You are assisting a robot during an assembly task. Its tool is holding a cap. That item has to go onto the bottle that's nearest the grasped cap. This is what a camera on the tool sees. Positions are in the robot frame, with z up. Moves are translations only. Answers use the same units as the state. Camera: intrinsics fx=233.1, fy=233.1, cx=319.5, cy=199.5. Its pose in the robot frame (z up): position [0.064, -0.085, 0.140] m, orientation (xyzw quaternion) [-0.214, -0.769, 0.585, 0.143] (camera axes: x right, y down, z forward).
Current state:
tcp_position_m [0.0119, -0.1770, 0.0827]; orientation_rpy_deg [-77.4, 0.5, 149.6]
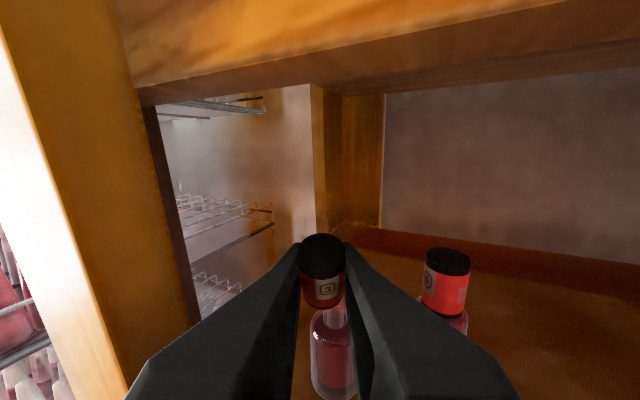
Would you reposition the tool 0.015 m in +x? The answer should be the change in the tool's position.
[0.0150, 0.0000, 0.0000]
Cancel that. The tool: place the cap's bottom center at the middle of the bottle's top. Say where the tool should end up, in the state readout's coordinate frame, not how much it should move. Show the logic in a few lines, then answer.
Now at [0.0119, -0.1770, 0.0827]
Move by [-0.0055, 0.0028, -0.0081]
x: 0.0119 - 0.0055 = 0.0064
y: -0.1770 + 0.0028 = -0.1742
z: 0.0827 - 0.0081 = 0.0746
Final answer: [0.0064, -0.1742, 0.0746]
